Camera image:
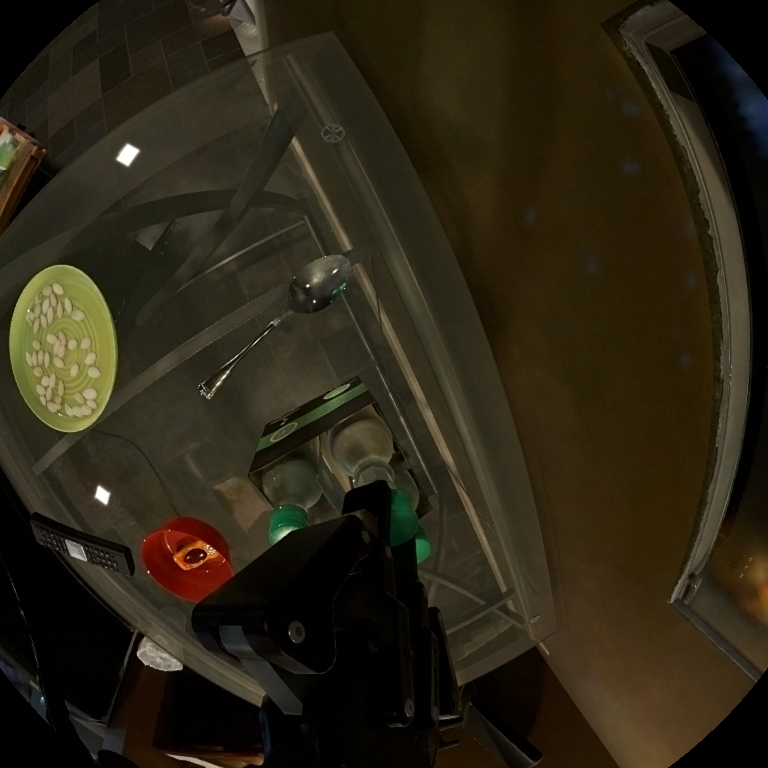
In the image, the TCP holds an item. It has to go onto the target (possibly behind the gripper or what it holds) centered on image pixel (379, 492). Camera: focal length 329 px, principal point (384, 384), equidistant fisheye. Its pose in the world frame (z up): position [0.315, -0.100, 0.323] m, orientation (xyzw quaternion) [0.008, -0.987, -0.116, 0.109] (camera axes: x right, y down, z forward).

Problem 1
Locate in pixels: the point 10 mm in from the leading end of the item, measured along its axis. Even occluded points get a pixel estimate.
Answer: (390, 520)
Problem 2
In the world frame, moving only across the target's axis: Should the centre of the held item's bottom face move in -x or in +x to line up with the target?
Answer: -x
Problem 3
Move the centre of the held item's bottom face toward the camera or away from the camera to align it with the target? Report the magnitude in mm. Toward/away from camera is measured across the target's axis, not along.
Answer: 4.8 mm away
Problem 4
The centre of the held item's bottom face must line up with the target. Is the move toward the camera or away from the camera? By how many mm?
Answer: 4.8 mm away
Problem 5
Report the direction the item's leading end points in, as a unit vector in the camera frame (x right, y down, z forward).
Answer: [-0.22, -0.30, 0.93]
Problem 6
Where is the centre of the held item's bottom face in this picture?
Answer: (385, 508)
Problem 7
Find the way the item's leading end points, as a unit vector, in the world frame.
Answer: [0.01, -0.07, -1.00]
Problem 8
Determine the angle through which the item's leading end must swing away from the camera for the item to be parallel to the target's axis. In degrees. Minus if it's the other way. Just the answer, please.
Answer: +4
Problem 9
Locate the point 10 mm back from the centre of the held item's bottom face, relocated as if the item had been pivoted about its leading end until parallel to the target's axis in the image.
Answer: (390, 519)
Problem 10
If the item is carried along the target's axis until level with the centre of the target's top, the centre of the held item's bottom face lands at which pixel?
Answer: (376, 485)
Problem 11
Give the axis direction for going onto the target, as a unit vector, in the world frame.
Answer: [0.00, 0.00, -1.00]
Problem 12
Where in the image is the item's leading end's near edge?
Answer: (378, 489)
